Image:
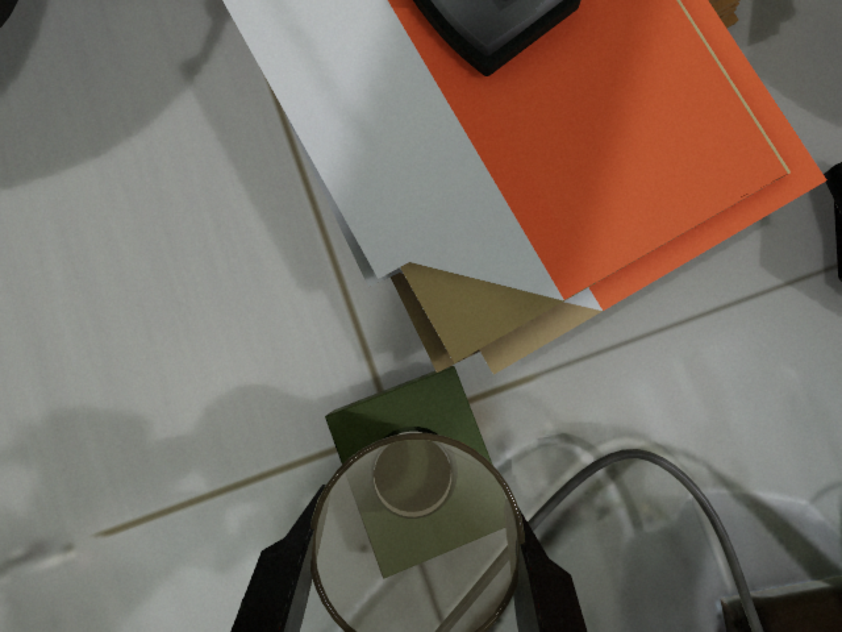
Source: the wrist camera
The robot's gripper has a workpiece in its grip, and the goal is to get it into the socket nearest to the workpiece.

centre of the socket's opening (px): [412, 472]
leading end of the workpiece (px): [412, 472]
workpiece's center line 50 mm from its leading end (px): [414, 501]
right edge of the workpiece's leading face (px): [451, 471]

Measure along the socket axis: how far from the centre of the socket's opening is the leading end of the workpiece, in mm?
Unclear from nearly end-on: probably 0 to 24 mm. A side view would settle it.
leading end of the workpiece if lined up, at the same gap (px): [413, 476]
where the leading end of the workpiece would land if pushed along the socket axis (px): [412, 467]

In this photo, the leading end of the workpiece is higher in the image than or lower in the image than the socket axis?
higher

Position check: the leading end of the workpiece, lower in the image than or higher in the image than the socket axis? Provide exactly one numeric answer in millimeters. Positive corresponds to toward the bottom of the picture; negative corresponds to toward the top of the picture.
-2

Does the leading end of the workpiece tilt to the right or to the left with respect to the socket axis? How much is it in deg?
right, 0.5°

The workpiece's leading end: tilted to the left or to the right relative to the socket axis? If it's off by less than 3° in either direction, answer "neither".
neither

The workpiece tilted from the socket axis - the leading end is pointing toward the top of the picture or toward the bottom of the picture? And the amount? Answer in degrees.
down, 0.1°
